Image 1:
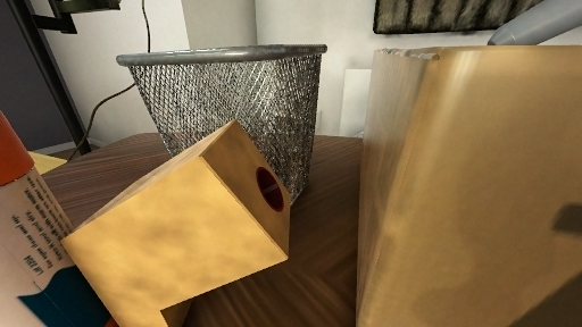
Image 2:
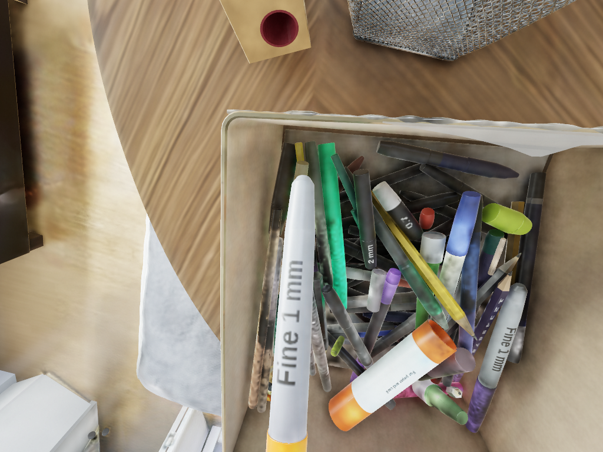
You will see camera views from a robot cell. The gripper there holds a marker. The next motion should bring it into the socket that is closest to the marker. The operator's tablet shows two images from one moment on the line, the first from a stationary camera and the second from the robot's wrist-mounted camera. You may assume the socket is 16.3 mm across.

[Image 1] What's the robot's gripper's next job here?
Swing the marker's rear end 10° away from the camera, pivoting on its leading end. Move the marker 7.3 mm down in the image. Then slide it straight in.
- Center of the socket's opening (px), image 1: (270, 188)
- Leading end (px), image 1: (491, 48)
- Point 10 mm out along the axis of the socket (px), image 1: (293, 177)
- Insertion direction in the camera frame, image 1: [-0.86, 0.45, 0.25]
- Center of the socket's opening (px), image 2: (279, 29)
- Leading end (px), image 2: (303, 177)
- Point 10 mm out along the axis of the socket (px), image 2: (281, 46)
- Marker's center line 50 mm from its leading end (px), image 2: (295, 312)
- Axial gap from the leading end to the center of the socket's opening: 79.9 mm
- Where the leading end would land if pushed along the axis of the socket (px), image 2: (283, 14)
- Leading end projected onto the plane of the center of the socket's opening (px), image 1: (262, 171)
